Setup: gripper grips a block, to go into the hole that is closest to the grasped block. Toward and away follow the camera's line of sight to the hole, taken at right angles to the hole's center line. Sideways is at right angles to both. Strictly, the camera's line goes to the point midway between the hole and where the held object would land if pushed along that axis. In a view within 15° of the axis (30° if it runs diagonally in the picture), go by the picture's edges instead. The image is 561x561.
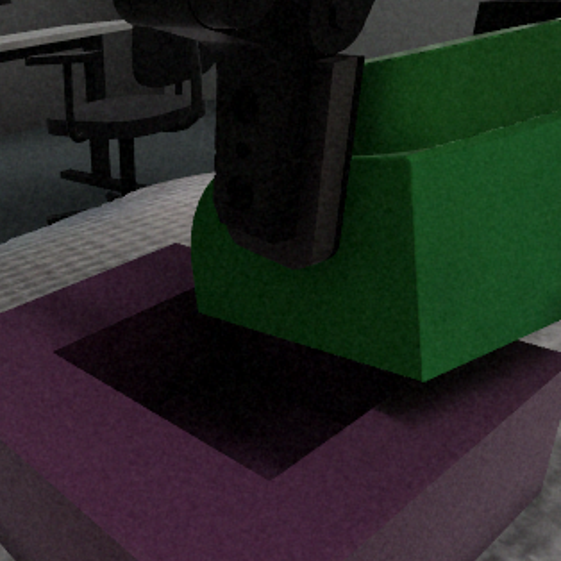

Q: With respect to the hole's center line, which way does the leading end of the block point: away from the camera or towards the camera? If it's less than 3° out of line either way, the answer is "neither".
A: towards

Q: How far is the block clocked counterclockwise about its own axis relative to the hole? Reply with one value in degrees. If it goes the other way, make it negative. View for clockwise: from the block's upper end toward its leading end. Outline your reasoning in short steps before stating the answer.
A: Across its leading end, its midline runs from (289, 280) to (539, 329)
Matched to the hole, that would run from (275, 286) to (554, 321)
So it's rolled about 10° clockwise
Final answer: -10

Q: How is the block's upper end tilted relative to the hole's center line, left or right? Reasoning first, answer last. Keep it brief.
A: Leading end at (390, 300)
50 mm back along its center line: (376, 74)
If it were straight, that would be at (419, 71)
The difference has a component of 41.1 px left
At about 5.89 px/mm, that's 41.1 / 5.89 = 7.0 mm
Its upper end leans asin(7.0 / 50) = 8° that way, so its leading end points right
Final answer: left

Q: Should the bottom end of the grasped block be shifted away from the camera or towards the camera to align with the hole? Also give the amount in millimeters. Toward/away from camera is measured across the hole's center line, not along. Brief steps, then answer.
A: Leading end at (390, 300), hole at (240, 349)
Gap along the axis ≈ 5.8 mm
Pushed straight in, it lands at (387, 323)
Its miss has a component of 40.9 px away from the camera
Scale that way ≈ 2.08 px/mm
Offset = 40.9 / 2.08 = 19.7 mm
Final answer: towards, 19.7 mm
